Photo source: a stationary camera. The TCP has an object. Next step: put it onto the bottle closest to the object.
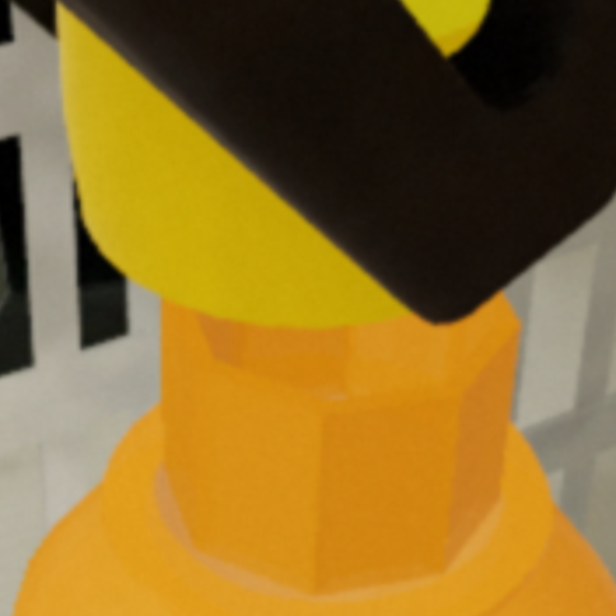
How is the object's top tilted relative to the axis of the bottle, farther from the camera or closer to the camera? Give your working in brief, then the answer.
If it were straight, the object would be seen about 58° from end-on
It's seen about 56° from end-on
Its top leans 58 - 56 = 2° closer to the camera, so its bottom points farther from the camera
Answer: Closer
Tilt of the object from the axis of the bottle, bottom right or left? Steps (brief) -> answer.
Bottom at (309, 189)
10 mm back along its center line: (306, 44)
If it were straight, that would be at (315, 41)
The difference has a component of 8.3 px left
At about 17.35 px/mm, that's 8.3 / 17.35 = 0.5 mm
Its top leans asin(0.5 / 10) = 3° that way, so its bottom points right
Answer: Right
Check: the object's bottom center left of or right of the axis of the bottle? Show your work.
Bottom at (309, 189), bottle at (341, 304)
Gap along the axis ≈ 9.1 mm
Pushed straight on, it lands at (304, 311)
Its miss has a component of 37.2 px left
Scale that way ≈ 15.65 px/mm
Offset = 37.2 / 15.65 = 2.4 mm
Answer: Left
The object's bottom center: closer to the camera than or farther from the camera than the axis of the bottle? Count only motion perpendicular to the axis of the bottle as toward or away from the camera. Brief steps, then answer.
Bottom at (309, 189), bottle at (341, 304)
Gap along the axis ≈ 9.1 mm
Pushed straight on, it lands at (304, 311)
Its miss has a component of 9.3 px closer to the camera
Scale that way ≈ 9.04 px/mm
Offset = 9.3 / 9.04 = 1.0 mm
Answer: Closer
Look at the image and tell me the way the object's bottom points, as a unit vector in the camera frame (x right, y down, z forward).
[-0.06, 0.72, 0.69]
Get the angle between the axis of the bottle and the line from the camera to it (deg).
55
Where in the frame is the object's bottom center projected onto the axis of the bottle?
(348, 182)
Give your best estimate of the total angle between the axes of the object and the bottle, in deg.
3
